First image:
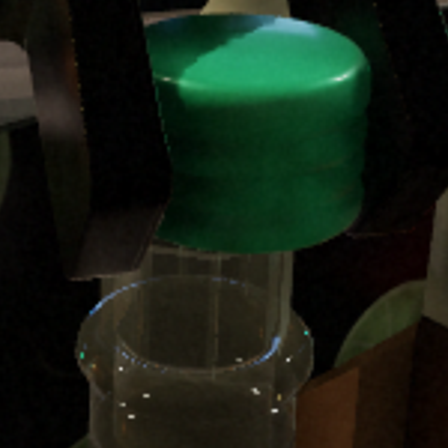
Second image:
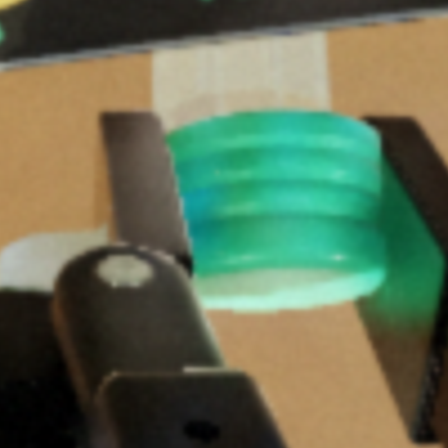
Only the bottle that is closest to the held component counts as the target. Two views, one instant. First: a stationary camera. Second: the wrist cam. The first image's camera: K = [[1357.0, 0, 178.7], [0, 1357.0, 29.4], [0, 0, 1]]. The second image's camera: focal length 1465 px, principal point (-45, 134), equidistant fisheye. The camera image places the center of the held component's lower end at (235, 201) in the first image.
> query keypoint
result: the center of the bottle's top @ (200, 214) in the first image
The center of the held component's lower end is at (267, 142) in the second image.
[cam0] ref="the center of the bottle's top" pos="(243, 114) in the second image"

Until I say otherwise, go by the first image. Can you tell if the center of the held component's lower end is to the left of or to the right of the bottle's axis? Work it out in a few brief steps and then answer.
Leading end at (235, 201), bottle at (200, 214)
Gap along the axis ≈ 2.4 mm
Pushed straight on, it lands at (234, 222)
Its miss has a component of 34.9 px right
Scale that way ≈ 9.57 px/mm
Offset = 34.9 / 9.57 = 3.6 mm
Answer: Right
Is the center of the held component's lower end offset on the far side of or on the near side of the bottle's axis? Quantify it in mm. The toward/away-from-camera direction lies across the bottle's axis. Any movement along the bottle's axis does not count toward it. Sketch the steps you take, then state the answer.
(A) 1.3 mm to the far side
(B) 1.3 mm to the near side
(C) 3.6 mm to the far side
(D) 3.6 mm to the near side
The first image: leading end at (235, 201), bottle at (200, 214)
The second image: leading end at (267, 142), bottle at (243, 114)
Let g be the gap along the axis, d the offset away from the first image's camera, and s the offset to the right in the first image
s ≈ 3.6 mm
In the first image it looks 1.6 mm out along the axis: 0.9 g + 0.43 d - 0.01 s = 1.6
In the second image it looks 3.2 mm out along the axis: 0.95 g - 0.27 d + 0.15 s = 3.2
Solving: g = 2.4 mm, d = -1.3 mm
Answer: B
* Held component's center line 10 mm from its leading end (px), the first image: (240, 110)
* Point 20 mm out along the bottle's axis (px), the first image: (206, 34)
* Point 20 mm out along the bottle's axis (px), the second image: (249, 292)
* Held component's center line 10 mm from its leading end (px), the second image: (271, 229)
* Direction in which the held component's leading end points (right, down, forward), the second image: [0.02, -0.95, 0.31]
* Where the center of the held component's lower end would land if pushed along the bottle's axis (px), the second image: (266, 122)
